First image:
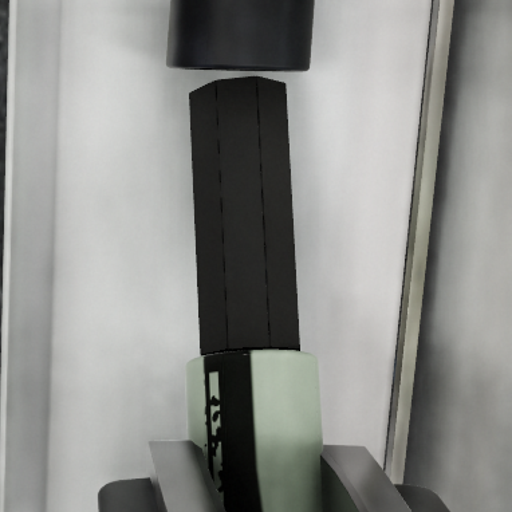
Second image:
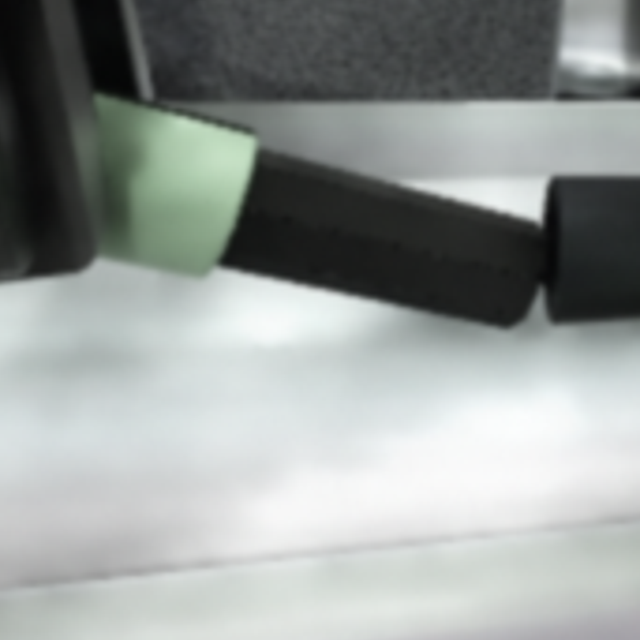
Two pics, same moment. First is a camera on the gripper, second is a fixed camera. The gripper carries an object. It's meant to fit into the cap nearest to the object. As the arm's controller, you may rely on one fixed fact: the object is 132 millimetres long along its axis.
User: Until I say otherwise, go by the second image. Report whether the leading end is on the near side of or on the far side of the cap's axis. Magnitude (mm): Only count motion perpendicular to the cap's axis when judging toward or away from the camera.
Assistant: 1.3 mm to the far side
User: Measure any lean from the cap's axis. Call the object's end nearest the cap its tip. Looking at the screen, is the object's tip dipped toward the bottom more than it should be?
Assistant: Yes
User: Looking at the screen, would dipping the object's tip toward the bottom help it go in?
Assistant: No
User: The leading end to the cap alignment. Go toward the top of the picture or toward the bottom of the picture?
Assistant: up
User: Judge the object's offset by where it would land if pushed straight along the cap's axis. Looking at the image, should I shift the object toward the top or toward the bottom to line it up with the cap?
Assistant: Shift it toward the top of the image.
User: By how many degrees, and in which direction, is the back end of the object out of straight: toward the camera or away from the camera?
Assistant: 16°, toward the camera
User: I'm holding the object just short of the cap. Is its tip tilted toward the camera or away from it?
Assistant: Away from the camera.
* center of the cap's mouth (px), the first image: [236, 69]
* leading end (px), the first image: [237, 94]
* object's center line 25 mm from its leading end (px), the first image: [246, 273]
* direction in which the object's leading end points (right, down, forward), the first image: [-0.02, -0.99, 0.13]
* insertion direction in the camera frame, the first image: [0.03, -0.97, -0.24]
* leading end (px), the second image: [523, 275]
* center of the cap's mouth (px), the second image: [550, 249]
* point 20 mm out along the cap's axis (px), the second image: [388, 254]
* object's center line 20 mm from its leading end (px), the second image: [372, 238]
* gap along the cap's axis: 3.3 mm
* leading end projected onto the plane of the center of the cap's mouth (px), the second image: [548, 274]
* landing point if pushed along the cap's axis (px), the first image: [239, 70]
